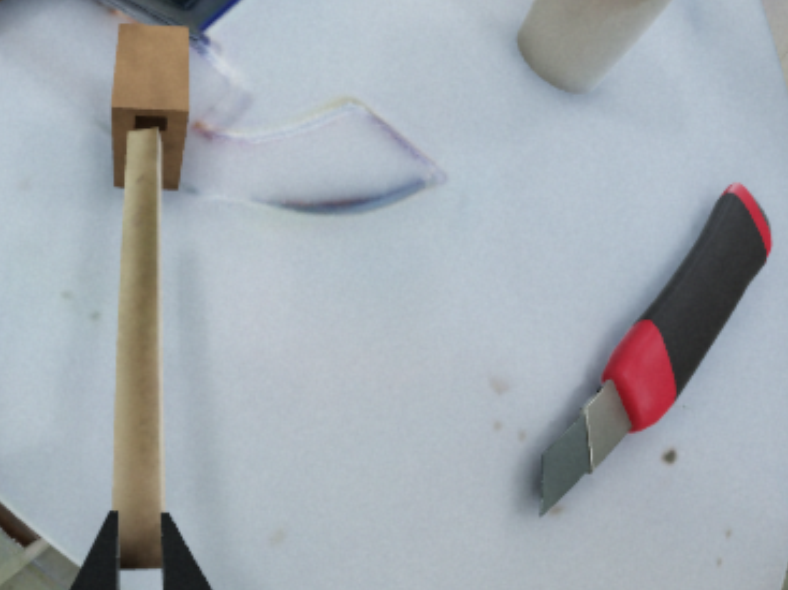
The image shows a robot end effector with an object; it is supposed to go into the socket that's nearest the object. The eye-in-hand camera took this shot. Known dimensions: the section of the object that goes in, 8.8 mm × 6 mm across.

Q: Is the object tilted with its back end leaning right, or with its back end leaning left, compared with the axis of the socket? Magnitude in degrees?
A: 0.6° right

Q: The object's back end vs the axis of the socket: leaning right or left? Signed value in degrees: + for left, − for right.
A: -0.6

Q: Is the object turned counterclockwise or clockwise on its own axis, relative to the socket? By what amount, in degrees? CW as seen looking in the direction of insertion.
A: Unclear from this view: somewhere between 0.0° and 31.0° counterclockwise. A closer look or another angle would help.

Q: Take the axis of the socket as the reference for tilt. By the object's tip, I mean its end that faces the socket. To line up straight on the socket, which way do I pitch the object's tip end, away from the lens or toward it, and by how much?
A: Toward the lens, 11.2°

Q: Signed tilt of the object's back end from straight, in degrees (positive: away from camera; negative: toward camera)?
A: -11.2°

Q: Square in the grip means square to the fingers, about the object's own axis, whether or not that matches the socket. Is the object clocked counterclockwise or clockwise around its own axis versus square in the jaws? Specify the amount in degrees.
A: Can't tell exactly from this view: somewhere between 4.0° counterclockwise and 34.0° counterclockwise. I'd look again from closer, or from another side.

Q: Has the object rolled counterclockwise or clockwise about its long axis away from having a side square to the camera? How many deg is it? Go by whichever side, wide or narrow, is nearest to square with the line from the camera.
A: Unclear from this view: probably between 11.0° counterclockwise and 41.0° counterclockwise. I'd look again from closer, or from another side.

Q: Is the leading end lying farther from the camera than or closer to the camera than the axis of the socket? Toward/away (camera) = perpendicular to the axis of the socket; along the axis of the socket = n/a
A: Closer

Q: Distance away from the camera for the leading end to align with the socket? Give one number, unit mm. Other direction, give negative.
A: 9.6

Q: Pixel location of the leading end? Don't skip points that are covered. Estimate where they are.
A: [144, 136]

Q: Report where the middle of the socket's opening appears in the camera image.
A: [150, 123]

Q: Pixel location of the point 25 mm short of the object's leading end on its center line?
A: [143, 205]

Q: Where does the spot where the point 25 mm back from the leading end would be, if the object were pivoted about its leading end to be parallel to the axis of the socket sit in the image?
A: [141, 215]

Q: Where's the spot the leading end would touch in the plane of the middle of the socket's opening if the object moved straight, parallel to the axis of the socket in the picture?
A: [146, 104]
